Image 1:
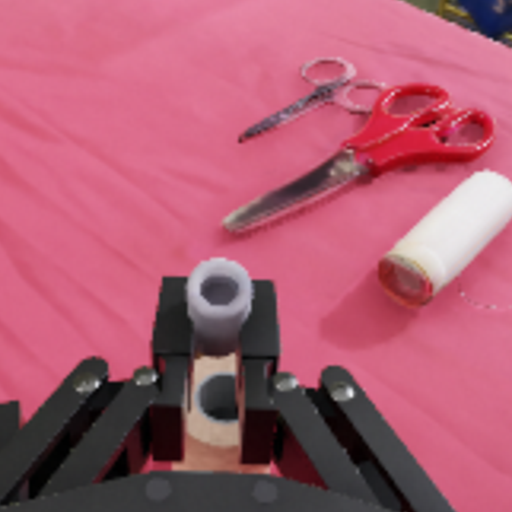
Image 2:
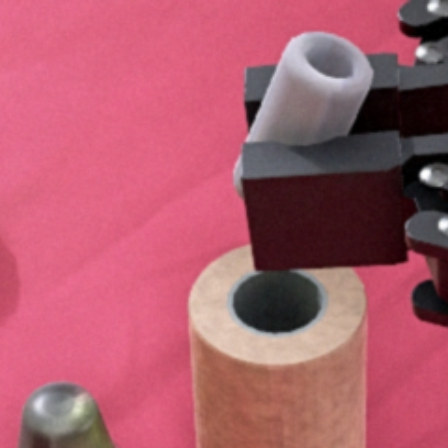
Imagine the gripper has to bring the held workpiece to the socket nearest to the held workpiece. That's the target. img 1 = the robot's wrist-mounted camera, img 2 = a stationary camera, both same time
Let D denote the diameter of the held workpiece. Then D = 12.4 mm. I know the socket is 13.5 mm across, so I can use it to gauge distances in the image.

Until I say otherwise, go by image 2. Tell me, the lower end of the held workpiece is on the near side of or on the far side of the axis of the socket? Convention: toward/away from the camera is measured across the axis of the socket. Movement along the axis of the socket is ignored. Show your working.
Image 2: bottom at [272, 191], socket at [277, 301]
Image 1: bottom at [217, 332], socket at [225, 397]
Let g be the gap along the axis, d the offset away from image 2's camera, and s the offset to the right in image 2
s ≈ -0.3 mm
In image 2 it looks 15.5 mm out along the axis: 0.71 g + 0.71 d = 15.5
In image 1 it looks -2.5 mm across the axis (right is positive): 1.0 d + 0.05 s = -2.5
Solving: g = 24.3 mm, d = -2.5 mm
Answer: Near side
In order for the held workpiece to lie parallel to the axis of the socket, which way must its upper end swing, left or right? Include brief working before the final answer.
Bottom at [272, 191]
20 mm back along its center line: [319, 86]
If it were straight, that would be at [269, 80]
The difference has a component of 49.3 px right
At about 7.43 px/mm, that's 49.3 / 7.43 = 6.6 mm
Its upper end leans asin(6.6 / 20) = 19° that way, so its bottom points left
Answer: Left
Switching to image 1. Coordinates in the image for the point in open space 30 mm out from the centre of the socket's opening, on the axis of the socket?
[230, 316]
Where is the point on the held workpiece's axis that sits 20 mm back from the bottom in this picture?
[219, 296]
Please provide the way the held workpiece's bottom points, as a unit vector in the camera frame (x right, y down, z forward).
[-0.05, 0.44, 0.90]
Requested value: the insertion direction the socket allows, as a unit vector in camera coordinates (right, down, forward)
[-0.05, 0.71, 0.70]
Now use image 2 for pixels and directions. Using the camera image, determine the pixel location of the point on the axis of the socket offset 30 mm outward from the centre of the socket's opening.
[273, 149]
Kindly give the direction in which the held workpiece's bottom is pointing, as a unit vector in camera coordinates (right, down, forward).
[-0.26, 0.63, 0.73]
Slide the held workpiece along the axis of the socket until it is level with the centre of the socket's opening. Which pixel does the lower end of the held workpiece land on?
[275, 313]
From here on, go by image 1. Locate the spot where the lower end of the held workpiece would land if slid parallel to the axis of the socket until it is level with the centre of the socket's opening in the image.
[214, 396]
